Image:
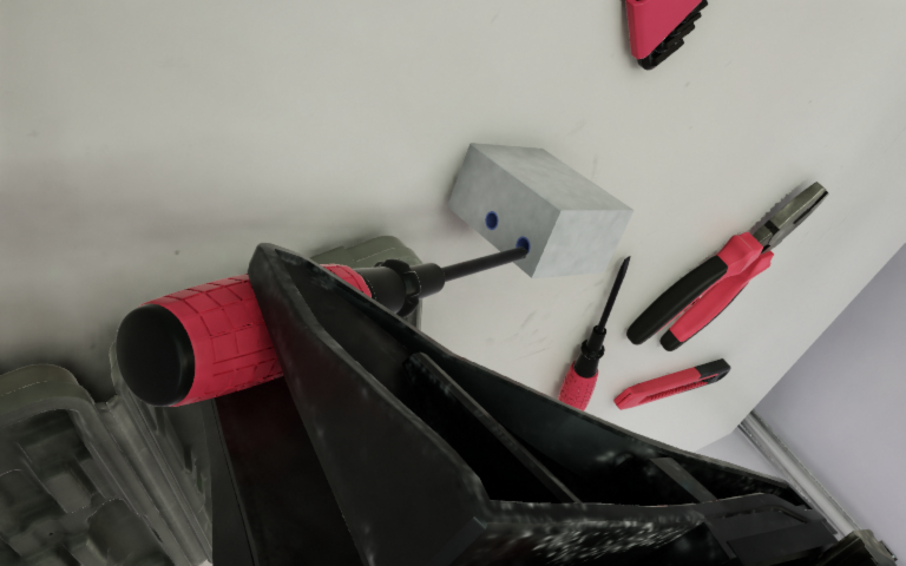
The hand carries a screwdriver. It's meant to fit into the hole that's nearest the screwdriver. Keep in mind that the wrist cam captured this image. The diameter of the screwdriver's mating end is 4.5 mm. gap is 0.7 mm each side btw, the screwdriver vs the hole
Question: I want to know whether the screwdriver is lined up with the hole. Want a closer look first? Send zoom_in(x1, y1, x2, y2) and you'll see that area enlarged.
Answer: zoom_in(440, 190, 580, 330)
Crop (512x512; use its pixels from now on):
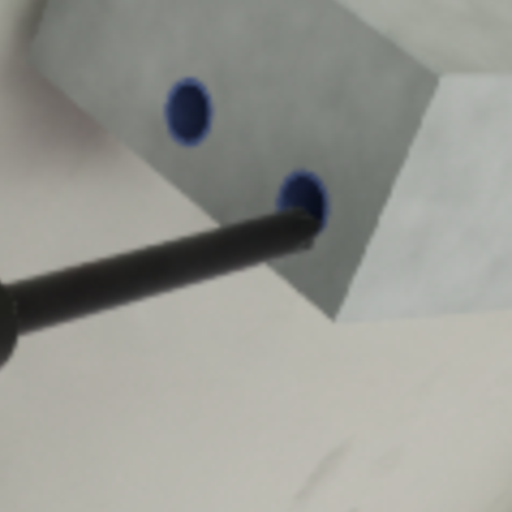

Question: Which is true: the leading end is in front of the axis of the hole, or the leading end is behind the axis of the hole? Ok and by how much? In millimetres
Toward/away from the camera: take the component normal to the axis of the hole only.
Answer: In front, 5.6 mm

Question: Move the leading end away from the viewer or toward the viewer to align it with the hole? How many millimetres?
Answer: Away, 5.6 mm

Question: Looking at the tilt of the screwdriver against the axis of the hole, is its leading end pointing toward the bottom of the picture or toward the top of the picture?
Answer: Up

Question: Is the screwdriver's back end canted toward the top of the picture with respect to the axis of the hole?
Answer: No

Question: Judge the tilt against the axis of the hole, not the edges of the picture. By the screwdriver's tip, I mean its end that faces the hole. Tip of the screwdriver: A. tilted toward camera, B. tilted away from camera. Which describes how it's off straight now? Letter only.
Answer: B

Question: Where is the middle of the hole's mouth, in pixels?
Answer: [302, 205]

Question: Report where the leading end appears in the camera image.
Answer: [315, 225]

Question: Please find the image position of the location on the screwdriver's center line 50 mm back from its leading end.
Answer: [72, 293]

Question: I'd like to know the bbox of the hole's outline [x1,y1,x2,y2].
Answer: [281, 176, 324, 234]

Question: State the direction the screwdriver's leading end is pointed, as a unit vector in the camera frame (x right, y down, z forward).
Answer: [0.49, -0.15, 0.86]

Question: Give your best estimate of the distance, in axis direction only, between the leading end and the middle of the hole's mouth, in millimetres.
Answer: 4.2 mm

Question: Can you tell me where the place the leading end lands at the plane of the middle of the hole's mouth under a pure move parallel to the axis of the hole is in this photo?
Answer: [344, 223]
